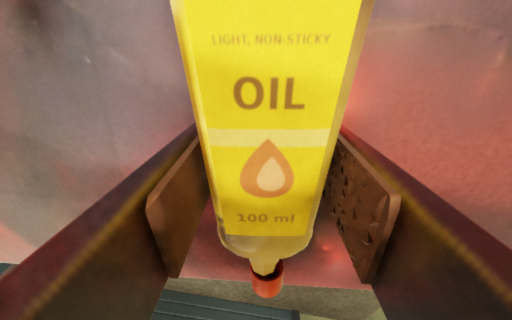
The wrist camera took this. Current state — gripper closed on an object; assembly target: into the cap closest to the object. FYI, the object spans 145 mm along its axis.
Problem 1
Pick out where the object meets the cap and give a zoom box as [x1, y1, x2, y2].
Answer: [200, 170, 330, 300]
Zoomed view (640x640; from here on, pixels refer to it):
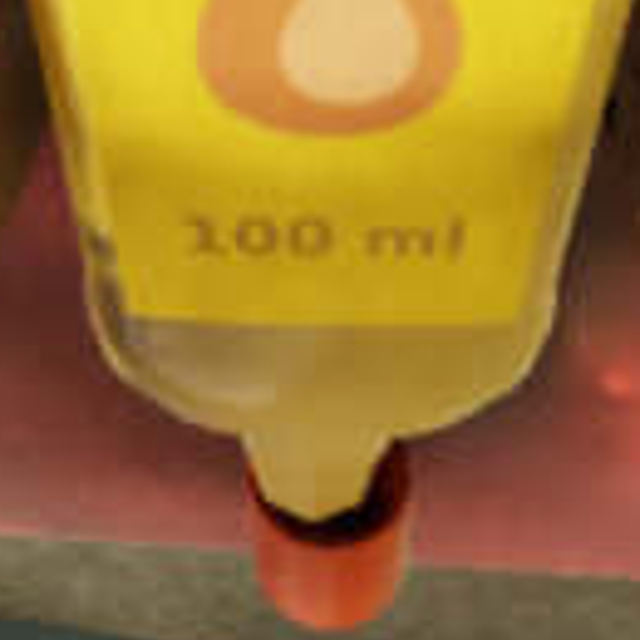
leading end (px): (313, 452)
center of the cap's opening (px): (329, 467)
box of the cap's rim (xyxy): [259, 404, 400, 537]
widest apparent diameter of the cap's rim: 142 px
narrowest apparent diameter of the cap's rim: 132 px
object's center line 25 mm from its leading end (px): (315, 341)
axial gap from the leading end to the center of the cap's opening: 2.7 mm
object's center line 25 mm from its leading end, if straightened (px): (312, 316)
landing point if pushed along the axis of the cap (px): (313, 466)
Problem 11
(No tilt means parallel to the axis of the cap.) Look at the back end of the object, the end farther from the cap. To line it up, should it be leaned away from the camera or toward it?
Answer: Away
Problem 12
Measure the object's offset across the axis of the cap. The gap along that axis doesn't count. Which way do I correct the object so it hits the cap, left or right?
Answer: right
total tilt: 7°
